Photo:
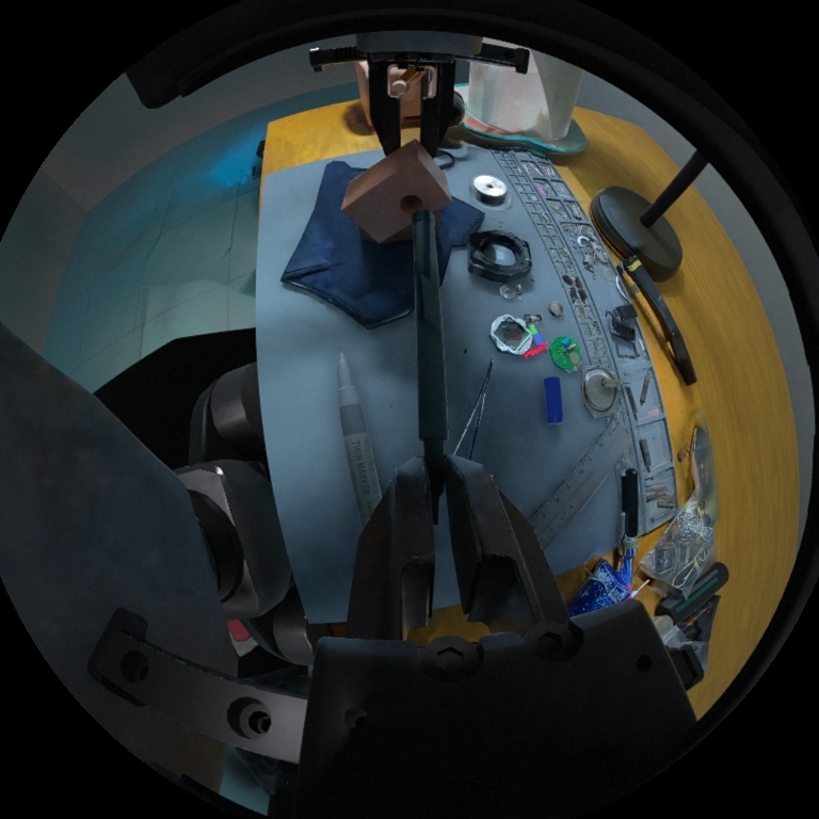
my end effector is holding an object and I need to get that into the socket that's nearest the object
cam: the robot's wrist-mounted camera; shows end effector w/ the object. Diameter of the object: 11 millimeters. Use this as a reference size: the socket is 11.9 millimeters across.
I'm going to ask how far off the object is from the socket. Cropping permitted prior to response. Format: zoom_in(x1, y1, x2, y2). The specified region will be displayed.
zoom_in(370, 180, 480, 290)
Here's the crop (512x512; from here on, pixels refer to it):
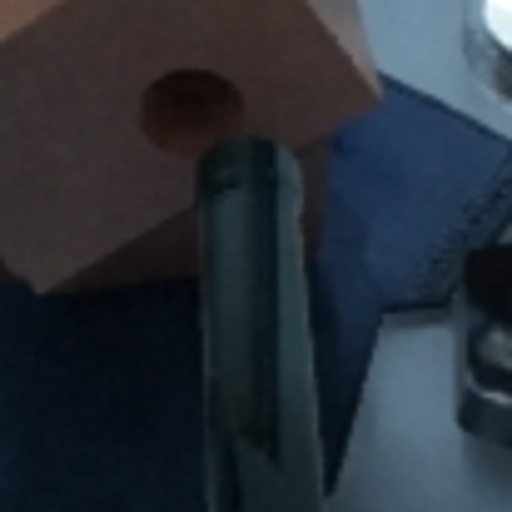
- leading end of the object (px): (245, 168)
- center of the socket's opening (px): (192, 113)
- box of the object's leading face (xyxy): [192, 129, 299, 206]
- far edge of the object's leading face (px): (247, 206)
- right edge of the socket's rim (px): (249, 110)
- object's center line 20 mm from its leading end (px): (254, 296)
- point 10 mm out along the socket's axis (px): (194, 159)
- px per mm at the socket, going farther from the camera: 7.5
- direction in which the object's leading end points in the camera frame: [-0.02, -0.97, 0.23]
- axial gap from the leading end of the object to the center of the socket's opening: 0.0077 m
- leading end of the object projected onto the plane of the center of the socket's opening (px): (242, 133)
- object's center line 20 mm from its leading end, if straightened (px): (255, 275)
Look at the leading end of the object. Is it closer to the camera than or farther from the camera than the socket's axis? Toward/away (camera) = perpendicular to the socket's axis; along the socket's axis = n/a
farther
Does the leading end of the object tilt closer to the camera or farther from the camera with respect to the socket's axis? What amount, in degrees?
7.9 degrees closer
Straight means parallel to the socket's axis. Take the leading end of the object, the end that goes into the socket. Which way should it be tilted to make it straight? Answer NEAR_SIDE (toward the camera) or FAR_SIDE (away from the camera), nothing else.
FAR_SIDE
